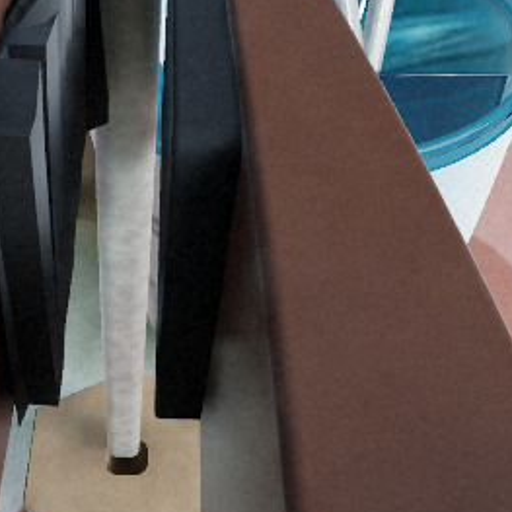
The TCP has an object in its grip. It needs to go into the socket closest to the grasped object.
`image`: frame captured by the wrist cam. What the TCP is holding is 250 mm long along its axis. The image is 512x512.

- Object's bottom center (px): x=123, y=444
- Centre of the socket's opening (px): x=126, y=457
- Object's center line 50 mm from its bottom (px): x=123, y=347
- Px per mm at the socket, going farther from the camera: 3.8
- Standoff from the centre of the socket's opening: 5.6 mm
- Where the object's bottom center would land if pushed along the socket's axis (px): x=125, y=454
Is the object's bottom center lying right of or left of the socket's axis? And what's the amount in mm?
Left, 0.2 mm
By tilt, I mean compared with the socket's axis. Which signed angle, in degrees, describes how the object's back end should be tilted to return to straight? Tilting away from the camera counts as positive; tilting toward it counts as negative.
+7°
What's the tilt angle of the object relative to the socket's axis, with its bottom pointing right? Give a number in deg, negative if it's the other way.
-3
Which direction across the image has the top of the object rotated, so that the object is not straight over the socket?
Right
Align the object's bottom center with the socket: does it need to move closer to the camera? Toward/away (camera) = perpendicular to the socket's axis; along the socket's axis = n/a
Yes
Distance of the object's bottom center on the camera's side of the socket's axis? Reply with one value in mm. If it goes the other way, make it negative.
-0.9
